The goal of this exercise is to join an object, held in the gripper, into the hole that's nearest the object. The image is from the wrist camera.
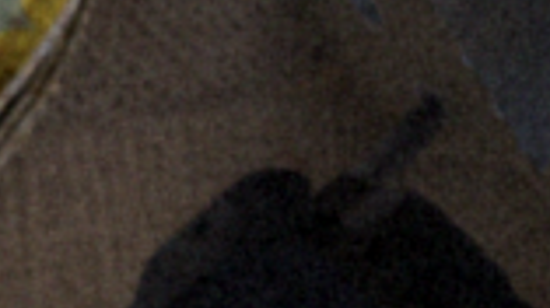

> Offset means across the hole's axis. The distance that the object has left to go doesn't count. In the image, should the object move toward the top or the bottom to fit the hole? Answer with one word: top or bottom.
top
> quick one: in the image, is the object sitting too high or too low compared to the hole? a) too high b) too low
b
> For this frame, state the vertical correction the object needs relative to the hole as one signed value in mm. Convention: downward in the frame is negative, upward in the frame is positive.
+2.9 mm
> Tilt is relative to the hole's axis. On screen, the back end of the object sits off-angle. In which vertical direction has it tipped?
Down
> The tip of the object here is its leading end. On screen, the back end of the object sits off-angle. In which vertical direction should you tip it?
Up
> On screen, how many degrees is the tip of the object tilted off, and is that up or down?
3.8°, up
